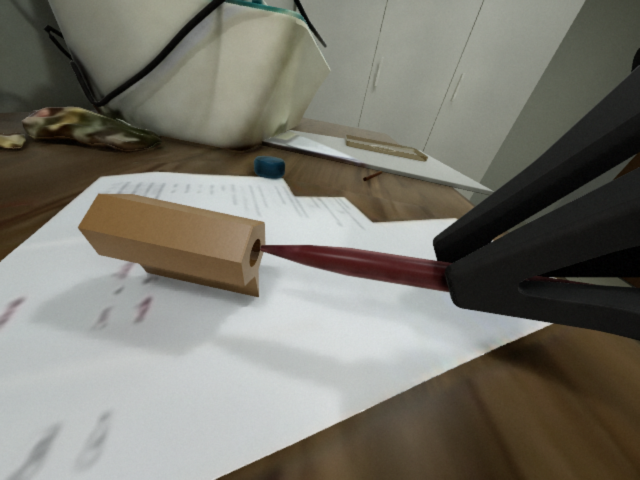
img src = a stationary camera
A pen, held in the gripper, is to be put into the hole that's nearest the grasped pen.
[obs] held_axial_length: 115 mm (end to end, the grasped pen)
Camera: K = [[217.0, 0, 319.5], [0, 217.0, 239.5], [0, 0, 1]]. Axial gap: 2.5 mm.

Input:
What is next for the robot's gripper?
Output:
Swing the pen's back end 3° down in the image and 4° away from the camera, pivoting on its leading end. Shift the pen 2.0 mm down in the image and 4.6 mm away from the camera. Then push it straight in.
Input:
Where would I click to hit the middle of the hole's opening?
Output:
(255, 252)
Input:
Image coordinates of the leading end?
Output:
(259, 247)
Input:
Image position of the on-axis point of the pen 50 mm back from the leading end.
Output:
(410, 271)
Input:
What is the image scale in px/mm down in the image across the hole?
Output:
2.8
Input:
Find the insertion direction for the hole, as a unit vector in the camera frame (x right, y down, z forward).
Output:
[-0.98, -0.21, 0.02]
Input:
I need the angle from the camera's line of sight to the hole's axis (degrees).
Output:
73°
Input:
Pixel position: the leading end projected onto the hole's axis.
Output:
(262, 254)
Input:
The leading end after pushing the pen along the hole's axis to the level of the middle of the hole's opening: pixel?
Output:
(252, 246)
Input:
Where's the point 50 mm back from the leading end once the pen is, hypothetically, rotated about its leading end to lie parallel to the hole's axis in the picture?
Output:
(405, 279)
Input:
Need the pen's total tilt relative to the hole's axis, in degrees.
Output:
5°
